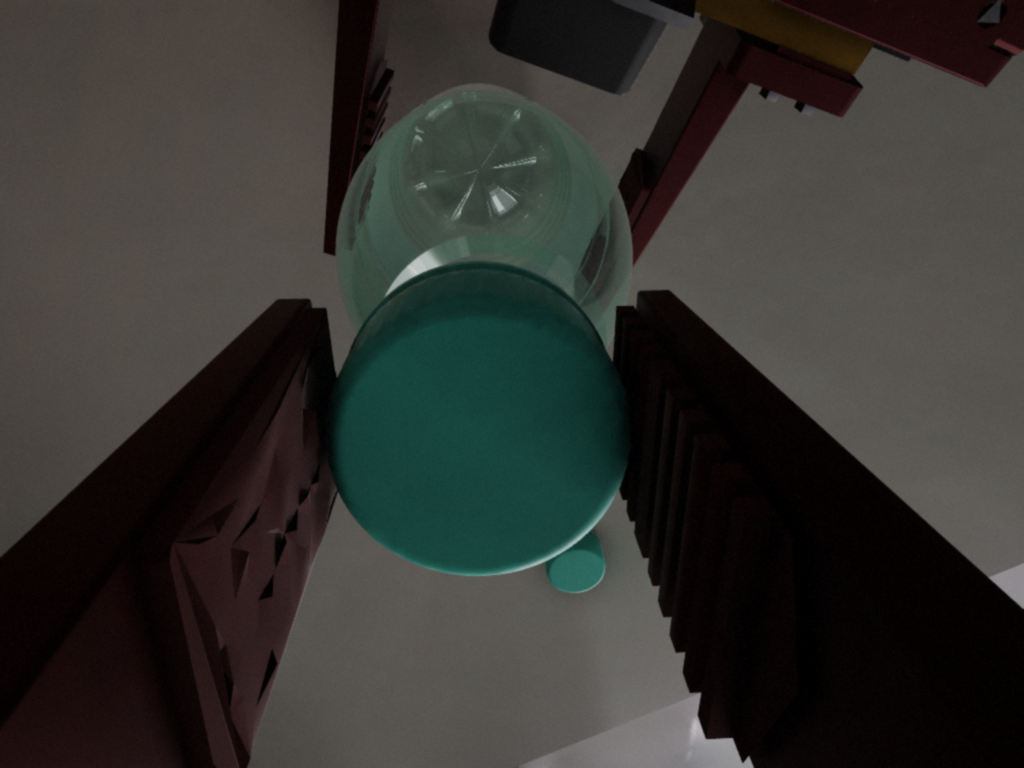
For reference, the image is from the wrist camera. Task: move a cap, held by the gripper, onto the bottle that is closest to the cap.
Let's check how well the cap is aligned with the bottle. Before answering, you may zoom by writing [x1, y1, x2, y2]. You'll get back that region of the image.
[220, 60, 740, 580]
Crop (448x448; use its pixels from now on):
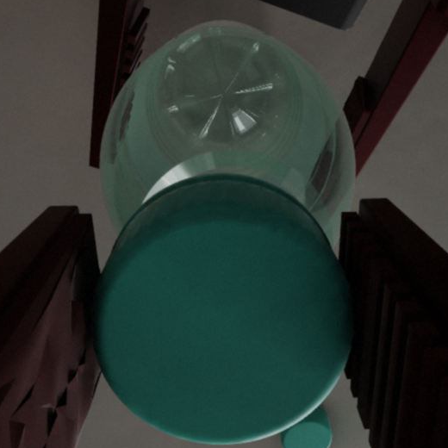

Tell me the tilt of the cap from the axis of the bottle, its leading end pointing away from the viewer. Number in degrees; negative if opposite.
5

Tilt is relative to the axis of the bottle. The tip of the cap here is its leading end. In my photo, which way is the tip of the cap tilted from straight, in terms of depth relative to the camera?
Away from the camera

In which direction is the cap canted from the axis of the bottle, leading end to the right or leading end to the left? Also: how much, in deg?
0°

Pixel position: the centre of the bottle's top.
(233, 251)

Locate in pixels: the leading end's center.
(223, 286)

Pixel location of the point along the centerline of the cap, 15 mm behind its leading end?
(224, 329)

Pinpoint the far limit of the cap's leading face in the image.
(227, 384)

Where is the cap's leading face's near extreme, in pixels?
(218, 173)

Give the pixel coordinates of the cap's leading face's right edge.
(334, 281)

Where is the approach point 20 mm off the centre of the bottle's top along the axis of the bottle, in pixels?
(237, 308)

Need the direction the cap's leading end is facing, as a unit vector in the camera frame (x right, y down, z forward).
[-0.06, -0.34, 0.94]

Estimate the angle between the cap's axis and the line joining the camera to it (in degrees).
21°

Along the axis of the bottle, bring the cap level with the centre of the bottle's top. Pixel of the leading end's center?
(222, 253)

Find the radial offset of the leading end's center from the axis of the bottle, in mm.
2 mm
